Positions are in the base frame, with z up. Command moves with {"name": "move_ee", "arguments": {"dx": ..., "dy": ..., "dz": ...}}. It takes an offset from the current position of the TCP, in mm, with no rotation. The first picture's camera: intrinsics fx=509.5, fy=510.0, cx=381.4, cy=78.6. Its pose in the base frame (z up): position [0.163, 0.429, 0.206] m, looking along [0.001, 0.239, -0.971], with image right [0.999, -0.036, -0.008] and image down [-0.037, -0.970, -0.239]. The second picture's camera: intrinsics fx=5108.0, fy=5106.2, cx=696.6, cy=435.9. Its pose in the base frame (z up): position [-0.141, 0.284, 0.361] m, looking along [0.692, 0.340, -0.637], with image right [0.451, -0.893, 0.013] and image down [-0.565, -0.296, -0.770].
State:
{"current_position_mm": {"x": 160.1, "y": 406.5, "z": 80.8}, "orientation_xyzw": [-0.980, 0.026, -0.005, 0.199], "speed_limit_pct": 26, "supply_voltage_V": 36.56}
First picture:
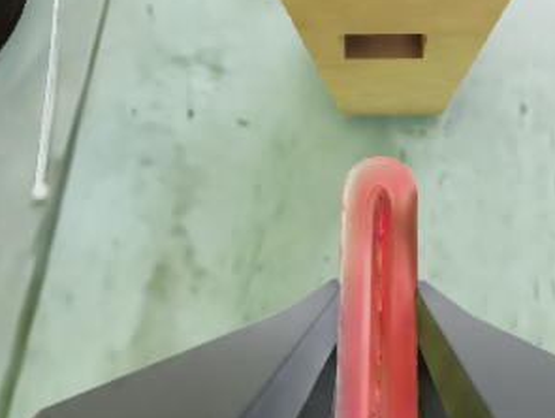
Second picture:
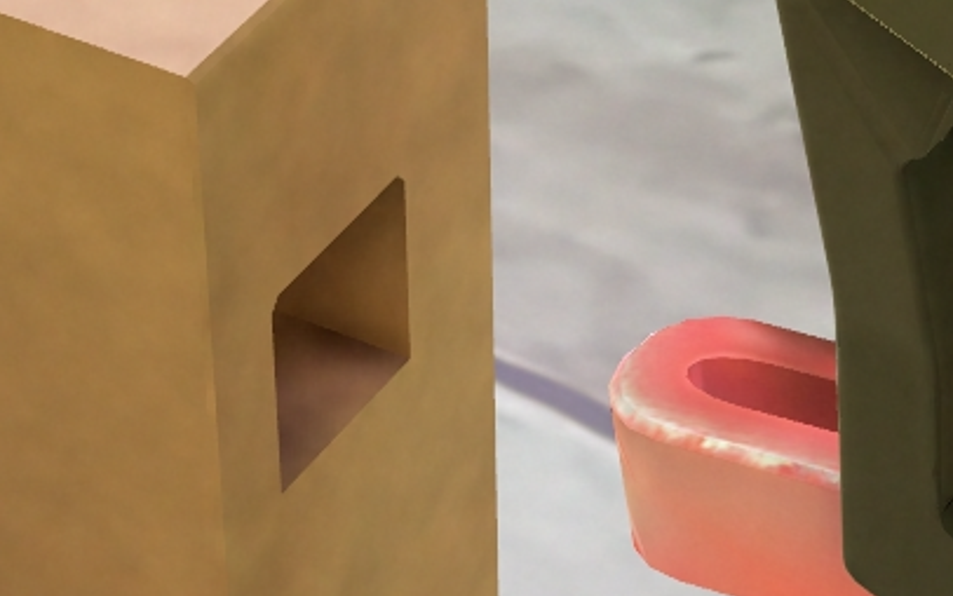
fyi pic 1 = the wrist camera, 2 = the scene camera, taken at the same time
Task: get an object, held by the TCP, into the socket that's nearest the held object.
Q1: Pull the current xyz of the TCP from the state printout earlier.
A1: {"x": 160.1, "y": 406.5, "z": 80.8}

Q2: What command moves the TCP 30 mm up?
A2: {"name": "move_ee", "arguments": {"dx": 0.0, "dy": 0.0, "dz": 30.0}}

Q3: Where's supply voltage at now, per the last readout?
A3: 36.56 V
